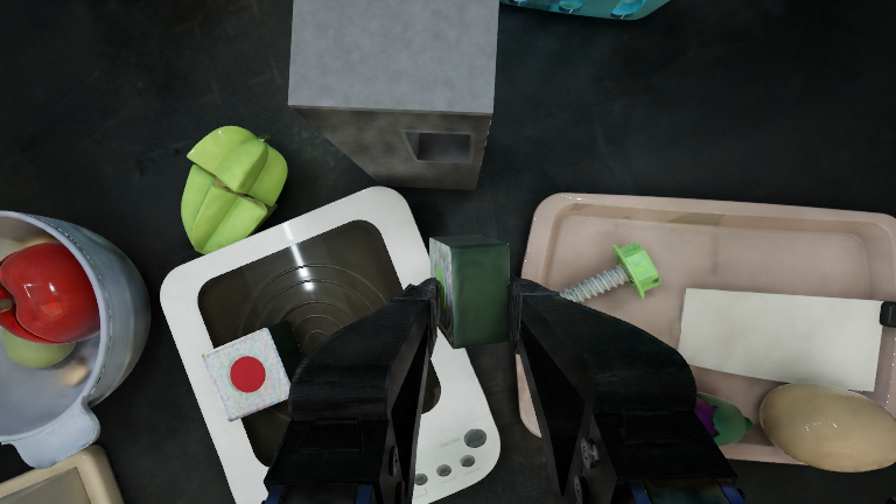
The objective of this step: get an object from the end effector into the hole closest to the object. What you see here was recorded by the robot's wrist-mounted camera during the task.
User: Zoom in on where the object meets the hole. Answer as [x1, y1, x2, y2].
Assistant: [320, 30, 670, 380]
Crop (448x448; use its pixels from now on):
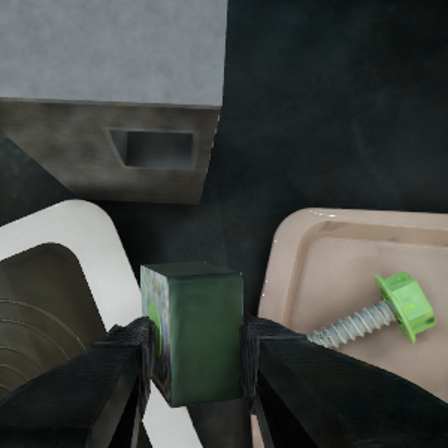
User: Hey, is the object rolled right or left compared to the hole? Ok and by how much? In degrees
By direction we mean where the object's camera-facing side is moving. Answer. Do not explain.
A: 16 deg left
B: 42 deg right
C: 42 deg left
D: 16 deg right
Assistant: D
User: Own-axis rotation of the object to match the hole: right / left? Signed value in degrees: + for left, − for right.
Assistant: 16
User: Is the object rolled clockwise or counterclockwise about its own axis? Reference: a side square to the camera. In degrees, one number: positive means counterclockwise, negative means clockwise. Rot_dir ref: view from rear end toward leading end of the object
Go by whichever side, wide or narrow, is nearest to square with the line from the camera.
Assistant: -17
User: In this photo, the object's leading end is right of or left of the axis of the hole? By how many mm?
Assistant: Right, 11.6 mm
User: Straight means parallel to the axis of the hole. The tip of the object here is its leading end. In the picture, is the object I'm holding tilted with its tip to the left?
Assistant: Yes
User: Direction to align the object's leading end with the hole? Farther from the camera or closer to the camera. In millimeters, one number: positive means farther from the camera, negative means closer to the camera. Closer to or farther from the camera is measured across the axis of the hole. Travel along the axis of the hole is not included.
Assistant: 0.2
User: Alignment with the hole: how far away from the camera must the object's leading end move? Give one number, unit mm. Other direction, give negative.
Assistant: 0.2
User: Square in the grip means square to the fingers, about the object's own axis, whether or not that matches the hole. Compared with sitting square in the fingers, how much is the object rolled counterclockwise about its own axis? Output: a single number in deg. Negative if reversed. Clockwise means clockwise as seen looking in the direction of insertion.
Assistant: -15
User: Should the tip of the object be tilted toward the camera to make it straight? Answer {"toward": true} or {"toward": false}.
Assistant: {"toward": false}
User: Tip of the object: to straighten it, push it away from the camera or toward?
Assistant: Away
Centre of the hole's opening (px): (154, 152)
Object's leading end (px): (186, 268)
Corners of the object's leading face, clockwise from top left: (140, 264), (200, 260), (243, 272), (167, 277)
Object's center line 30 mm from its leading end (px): (188, 361)
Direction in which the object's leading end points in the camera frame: [-0.03, -0.99, -0.15]
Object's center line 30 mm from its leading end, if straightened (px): (181, 364)
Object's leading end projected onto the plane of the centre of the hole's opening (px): (192, 153)
